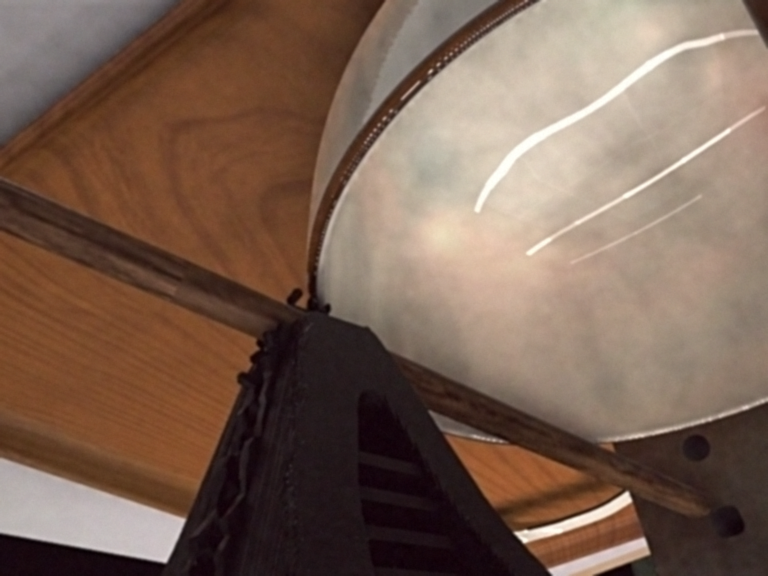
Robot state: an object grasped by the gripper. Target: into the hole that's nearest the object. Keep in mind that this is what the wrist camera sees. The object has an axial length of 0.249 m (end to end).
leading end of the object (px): (699,505)
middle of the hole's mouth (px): (727,521)
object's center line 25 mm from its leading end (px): (653,486)
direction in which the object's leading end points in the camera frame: [0.70, 0.37, 0.61]
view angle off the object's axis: 25°
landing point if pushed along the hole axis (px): (710,511)
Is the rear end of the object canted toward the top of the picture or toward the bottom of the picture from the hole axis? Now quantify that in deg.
3° down
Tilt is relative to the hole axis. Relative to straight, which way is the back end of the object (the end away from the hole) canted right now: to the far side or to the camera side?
Far side
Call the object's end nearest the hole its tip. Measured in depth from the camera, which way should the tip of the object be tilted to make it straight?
Away from the camera
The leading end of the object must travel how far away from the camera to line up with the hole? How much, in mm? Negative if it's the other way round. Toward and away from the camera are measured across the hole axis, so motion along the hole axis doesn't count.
-4.9
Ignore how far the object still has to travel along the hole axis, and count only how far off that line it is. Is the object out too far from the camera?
Yes
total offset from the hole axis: 4.9 mm
